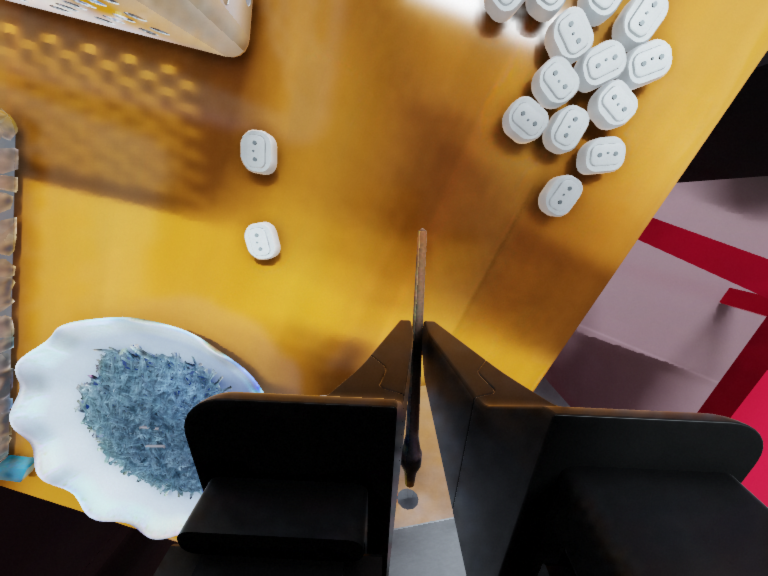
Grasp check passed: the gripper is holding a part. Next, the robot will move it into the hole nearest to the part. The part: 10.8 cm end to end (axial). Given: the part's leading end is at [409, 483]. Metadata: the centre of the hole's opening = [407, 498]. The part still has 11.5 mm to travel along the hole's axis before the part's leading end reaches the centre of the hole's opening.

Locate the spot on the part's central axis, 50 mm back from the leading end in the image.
[415, 377]

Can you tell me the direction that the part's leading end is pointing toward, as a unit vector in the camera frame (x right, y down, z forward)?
[-0.03, 0.98, 0.20]

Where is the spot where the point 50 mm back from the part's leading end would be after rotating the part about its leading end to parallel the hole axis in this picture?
[417, 382]

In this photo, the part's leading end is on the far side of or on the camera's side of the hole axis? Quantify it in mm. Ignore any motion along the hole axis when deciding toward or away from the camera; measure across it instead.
Camera's side, 2.2 mm

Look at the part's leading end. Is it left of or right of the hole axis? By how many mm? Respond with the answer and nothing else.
Right, 0.3 mm

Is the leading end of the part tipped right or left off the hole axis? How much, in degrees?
Right, 1.1 degrees

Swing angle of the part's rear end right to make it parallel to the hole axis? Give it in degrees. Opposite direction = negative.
1.1

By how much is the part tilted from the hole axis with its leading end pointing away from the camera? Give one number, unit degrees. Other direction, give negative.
-4.4

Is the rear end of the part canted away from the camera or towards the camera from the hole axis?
Away
